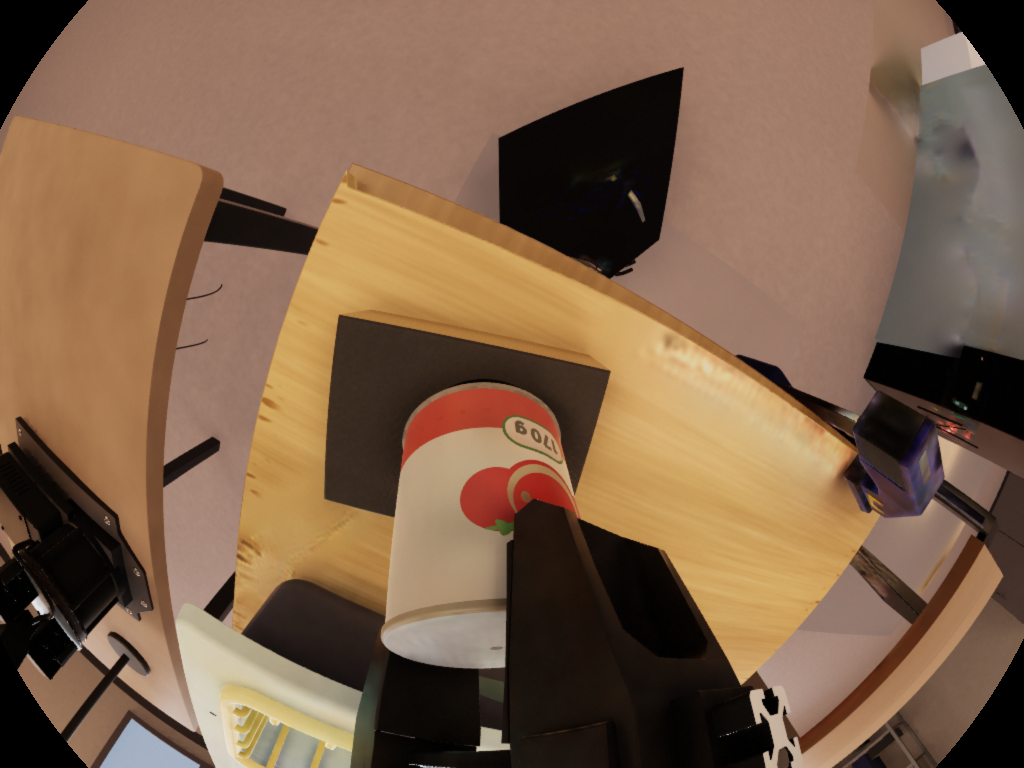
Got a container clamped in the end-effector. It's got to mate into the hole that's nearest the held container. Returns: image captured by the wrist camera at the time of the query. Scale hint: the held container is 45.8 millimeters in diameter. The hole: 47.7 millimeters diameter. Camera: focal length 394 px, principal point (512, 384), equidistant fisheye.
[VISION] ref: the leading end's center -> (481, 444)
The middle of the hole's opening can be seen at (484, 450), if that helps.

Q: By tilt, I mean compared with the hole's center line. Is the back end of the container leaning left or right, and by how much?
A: Right, 7°
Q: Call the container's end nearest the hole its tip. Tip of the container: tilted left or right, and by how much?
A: Left by 7°
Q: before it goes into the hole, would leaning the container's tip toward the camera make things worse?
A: yes
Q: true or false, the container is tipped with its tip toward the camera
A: true
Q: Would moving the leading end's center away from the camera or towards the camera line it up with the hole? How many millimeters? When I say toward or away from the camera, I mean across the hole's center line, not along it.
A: away, 7.2 mm
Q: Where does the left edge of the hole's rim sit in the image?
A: (413, 441)
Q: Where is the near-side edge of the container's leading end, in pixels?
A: (493, 381)
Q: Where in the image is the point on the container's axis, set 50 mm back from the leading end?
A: (493, 610)
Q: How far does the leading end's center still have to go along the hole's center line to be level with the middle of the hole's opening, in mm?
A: 13.0 mm
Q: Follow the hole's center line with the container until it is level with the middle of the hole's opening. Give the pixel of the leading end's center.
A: (483, 429)
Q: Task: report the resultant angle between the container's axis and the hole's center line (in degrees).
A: 24 degrees
